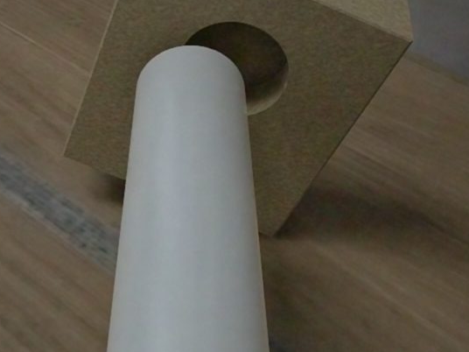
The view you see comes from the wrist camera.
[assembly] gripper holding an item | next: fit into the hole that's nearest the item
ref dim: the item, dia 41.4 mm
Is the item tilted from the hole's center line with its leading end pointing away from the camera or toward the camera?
away

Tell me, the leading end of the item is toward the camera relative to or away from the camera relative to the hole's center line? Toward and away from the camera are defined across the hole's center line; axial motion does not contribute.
away

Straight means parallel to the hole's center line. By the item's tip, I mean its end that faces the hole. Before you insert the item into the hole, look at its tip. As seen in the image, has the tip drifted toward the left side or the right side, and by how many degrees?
The left side, 8 degrees

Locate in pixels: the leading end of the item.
(190, 90)

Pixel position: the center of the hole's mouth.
(232, 71)

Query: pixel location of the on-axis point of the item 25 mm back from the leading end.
(190, 129)

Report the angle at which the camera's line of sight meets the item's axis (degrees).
33°

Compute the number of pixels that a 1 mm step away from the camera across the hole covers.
2.2

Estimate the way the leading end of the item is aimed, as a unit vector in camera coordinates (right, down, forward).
[0.03, -0.65, 0.76]

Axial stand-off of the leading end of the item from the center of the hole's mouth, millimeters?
10 mm

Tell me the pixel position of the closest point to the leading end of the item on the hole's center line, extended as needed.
(229, 85)

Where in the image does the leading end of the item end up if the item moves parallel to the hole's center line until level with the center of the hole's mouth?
(194, 76)

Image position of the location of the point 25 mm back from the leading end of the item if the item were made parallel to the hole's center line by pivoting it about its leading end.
(180, 130)
